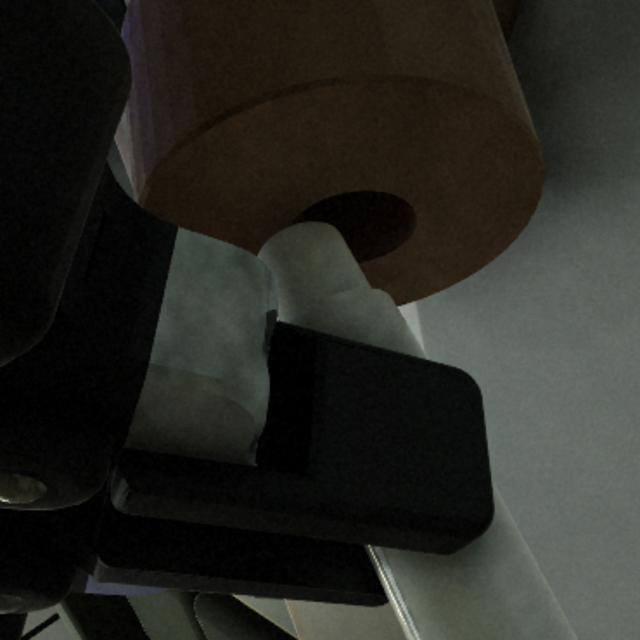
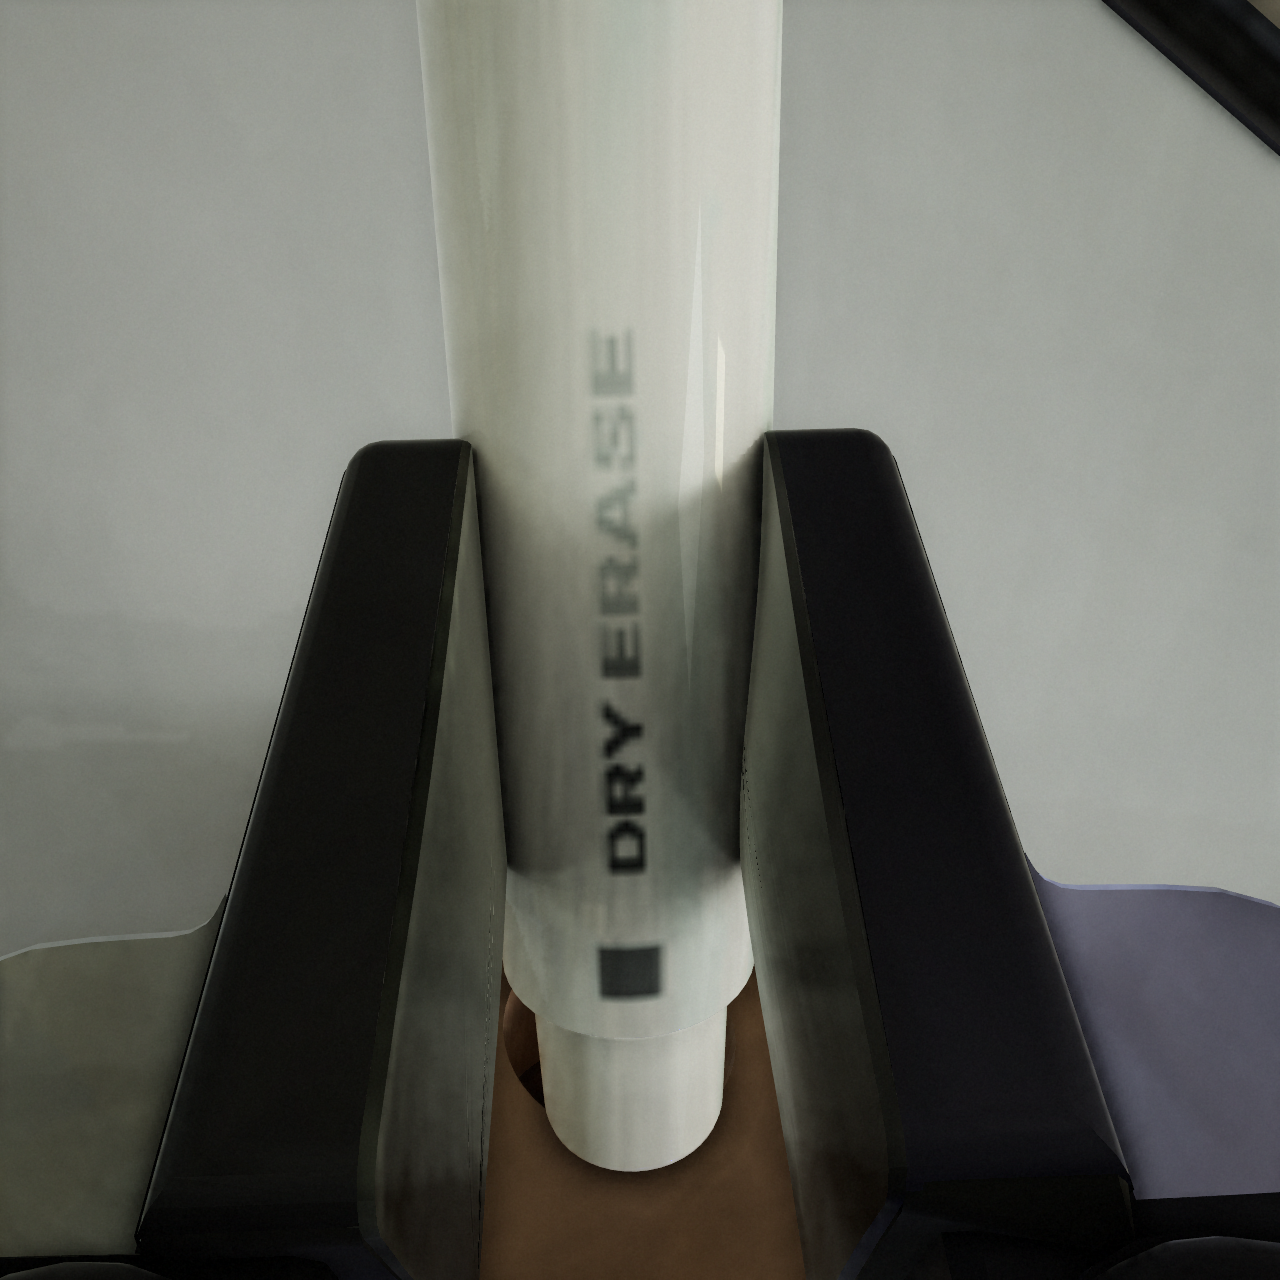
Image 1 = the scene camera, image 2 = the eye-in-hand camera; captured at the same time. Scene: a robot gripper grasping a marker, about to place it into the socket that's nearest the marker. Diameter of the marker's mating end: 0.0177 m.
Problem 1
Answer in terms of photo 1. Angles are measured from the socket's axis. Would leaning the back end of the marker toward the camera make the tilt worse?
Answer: Yes
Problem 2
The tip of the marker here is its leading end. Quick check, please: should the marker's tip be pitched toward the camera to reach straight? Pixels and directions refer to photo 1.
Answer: Yes
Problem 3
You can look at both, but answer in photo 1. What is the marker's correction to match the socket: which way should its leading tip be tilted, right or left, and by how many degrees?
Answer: Right, 13.8 degrees
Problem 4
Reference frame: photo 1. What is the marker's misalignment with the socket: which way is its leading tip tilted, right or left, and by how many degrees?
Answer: Left, 13.8 degrees
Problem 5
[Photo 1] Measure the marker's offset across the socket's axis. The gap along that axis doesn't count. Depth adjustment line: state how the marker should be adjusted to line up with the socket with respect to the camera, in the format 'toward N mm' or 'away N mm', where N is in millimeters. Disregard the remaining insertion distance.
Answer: away 4.3 mm
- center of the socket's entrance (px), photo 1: (354, 230)
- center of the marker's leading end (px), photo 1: (297, 248)
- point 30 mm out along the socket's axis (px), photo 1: (392, 410)
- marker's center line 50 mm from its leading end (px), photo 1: (453, 562)
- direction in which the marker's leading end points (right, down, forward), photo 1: [-0.46, -0.83, 0.31]
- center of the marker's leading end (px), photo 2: (633, 1102)
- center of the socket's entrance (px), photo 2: (620, 1024)
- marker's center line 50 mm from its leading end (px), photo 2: (613, 424)
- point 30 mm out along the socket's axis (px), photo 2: (673, 749)
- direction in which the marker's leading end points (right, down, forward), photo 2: [0.02, 0.94, 0.34]
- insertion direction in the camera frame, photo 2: [-0.13, 0.85, 0.51]
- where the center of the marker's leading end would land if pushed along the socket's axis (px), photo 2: (626, 1135)
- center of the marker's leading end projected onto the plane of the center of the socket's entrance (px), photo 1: (293, 224)
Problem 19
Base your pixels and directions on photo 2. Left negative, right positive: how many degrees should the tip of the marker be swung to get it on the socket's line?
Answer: -10.4°
